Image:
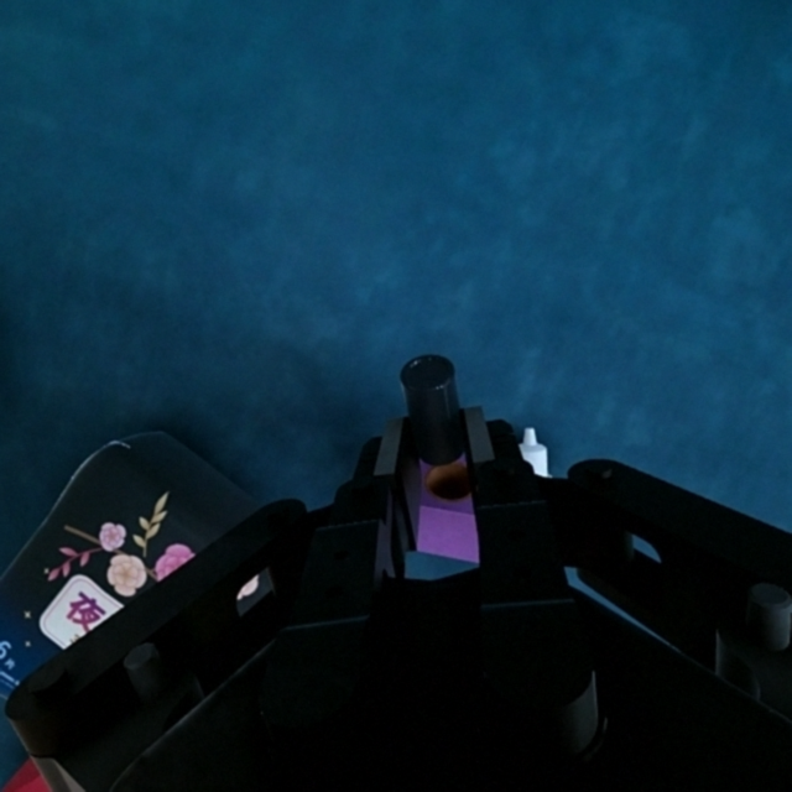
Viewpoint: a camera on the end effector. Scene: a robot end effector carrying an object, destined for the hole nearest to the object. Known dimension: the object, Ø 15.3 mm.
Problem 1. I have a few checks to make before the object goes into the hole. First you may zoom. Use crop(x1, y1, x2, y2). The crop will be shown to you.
crop(310, 320, 580, 590)
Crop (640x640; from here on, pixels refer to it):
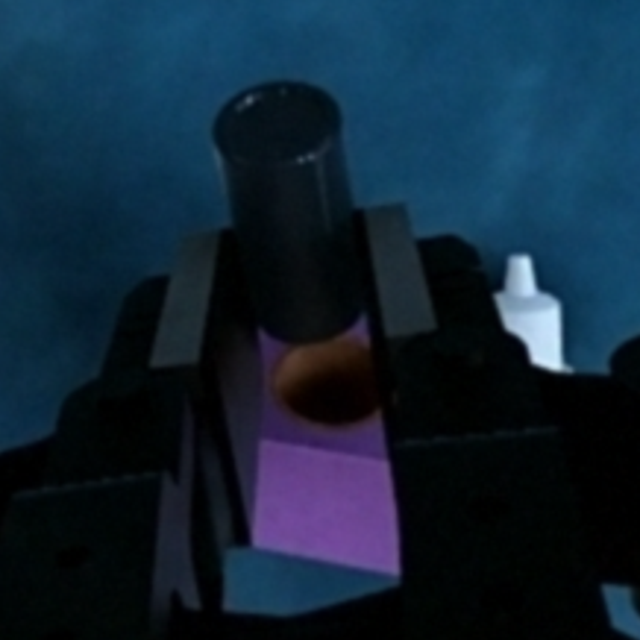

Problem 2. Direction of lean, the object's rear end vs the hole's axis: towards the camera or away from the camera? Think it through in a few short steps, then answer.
If it were straight, the object would be seen about 45° from end-on
It's seen about 41° from end-on
Its rear end leans 45 - 41 = 4° towards the camera, so its leading end points away from the camera
=> Towards

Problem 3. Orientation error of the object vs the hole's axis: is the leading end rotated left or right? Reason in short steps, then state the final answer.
Leading end at [308, 300]
30 mm back along its center line: [277, 129]
If it were straight, that would be at [306, 117]
The difference has a component of 28.8 px left
At about 8.67 px/mm, that's 28.8 / 8.67 = 3.3 mm
Its rear end leans asin(3.3 / 30) = 6° that way, so its leading end points right
=> Right

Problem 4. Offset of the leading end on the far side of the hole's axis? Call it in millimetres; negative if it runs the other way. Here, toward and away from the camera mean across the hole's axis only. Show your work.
Leading end at [308, 300], hole at [333, 380]
Gap along the axis ≈ 19.1 mm
Pushed straight in, it lands at [309, 396]
Its miss has a component of 16.7 px towards the camera
Scale that way ≈ 5.42 px/mm
Offset = 16.7 / 5.42 = 3.1 mm
=> -3.1
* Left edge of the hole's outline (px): [276, 379]
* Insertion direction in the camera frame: [0.06, 0.77, 0.64]
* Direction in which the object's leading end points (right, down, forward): [0.17, 0.72, 0.67]
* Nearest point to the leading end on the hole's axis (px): [334, 283]
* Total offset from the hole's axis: 4.6 mm
